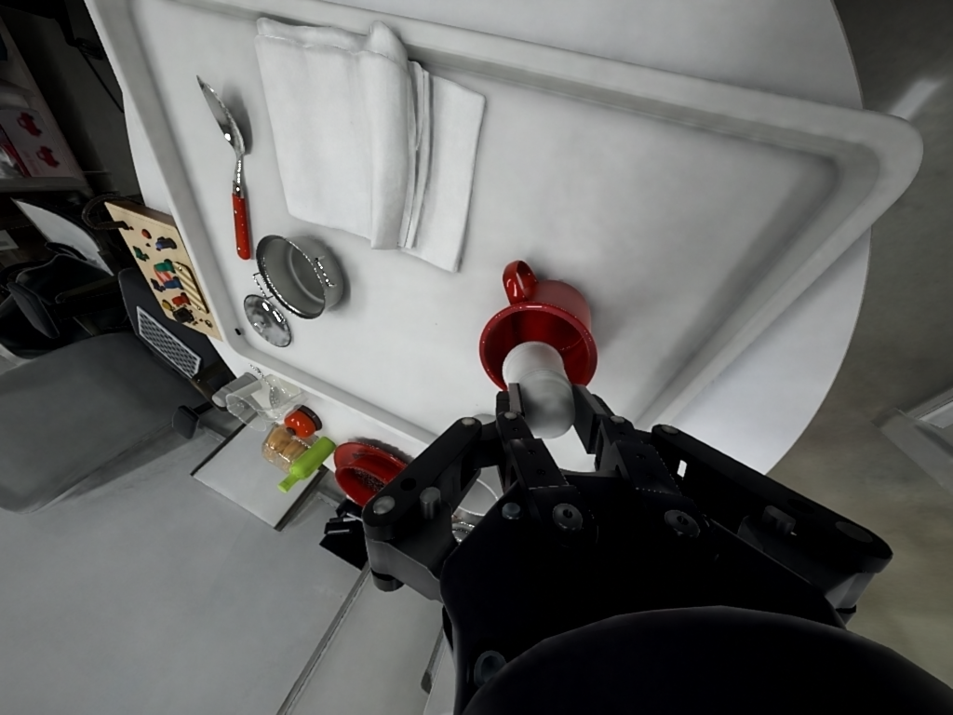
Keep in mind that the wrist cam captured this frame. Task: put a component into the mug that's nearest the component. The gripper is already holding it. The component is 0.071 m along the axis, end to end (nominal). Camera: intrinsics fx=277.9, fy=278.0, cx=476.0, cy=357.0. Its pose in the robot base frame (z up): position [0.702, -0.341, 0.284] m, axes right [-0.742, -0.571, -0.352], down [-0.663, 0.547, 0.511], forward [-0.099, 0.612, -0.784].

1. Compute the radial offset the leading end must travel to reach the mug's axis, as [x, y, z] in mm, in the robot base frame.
[3.2, -1.7, 0.0]
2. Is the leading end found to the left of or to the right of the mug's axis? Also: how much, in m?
Right, 0.0020 m
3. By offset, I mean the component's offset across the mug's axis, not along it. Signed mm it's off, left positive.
-2.0 mm
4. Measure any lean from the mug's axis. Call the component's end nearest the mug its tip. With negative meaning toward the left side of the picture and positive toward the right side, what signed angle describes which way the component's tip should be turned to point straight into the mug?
+14°
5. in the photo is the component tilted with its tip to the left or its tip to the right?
left
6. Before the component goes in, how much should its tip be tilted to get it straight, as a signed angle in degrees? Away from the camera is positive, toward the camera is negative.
-18°
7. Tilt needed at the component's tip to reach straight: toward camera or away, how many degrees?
Toward, 18°
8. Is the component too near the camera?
No
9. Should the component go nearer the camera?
Yes
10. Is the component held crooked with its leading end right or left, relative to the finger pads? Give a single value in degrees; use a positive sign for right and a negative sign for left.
0
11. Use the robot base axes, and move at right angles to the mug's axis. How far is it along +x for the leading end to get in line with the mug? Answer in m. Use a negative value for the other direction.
+0.0032
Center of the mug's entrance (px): (533, 359)
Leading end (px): (532, 369)
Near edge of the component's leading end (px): (540, 341)
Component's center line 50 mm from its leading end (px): (544, 400)
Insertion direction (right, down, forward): [0.35, -0.51, 0.78]
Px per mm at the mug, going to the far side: 1.1
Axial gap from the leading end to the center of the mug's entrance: 0.0098 m
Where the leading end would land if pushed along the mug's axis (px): (535, 363)
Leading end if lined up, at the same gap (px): (531, 366)
